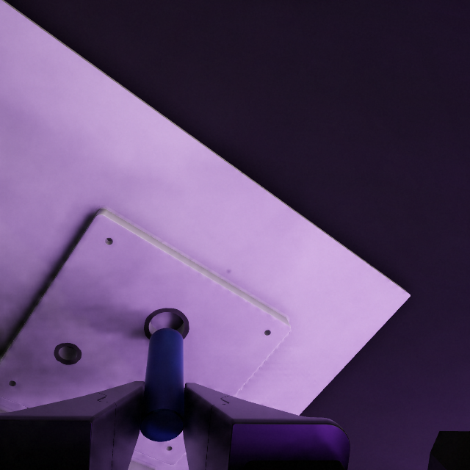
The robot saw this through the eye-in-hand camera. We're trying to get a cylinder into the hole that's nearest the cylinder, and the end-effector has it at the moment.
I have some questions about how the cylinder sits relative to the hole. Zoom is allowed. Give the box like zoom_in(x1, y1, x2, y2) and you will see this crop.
zoom_in(70, 270, 250, 450)
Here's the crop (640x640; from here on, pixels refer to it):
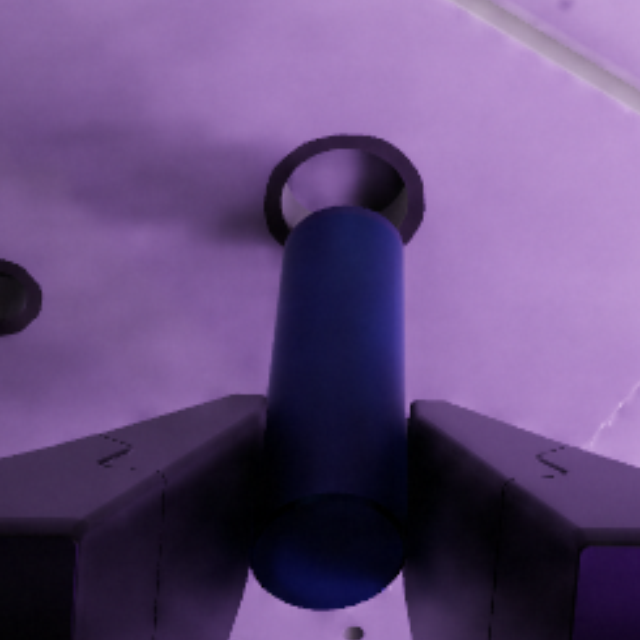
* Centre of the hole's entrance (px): (344, 202)
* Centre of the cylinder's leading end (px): (344, 253)
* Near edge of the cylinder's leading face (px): (347, 202)
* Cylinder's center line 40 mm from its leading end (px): (333, 486)
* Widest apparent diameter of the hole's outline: 127 px
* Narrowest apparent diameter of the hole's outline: 106 px
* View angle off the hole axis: 34.2 deg
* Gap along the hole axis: 8 mm
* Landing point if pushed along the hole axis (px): (346, 219)
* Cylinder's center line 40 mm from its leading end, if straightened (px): (331, 482)
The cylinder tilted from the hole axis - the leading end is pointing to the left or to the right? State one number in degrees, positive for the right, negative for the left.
-0.3
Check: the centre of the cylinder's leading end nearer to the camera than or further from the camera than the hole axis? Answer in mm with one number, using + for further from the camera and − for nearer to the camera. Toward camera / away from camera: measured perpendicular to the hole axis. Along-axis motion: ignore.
3
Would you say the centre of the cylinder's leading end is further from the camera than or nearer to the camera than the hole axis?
Further
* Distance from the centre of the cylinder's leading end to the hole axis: 3 mm
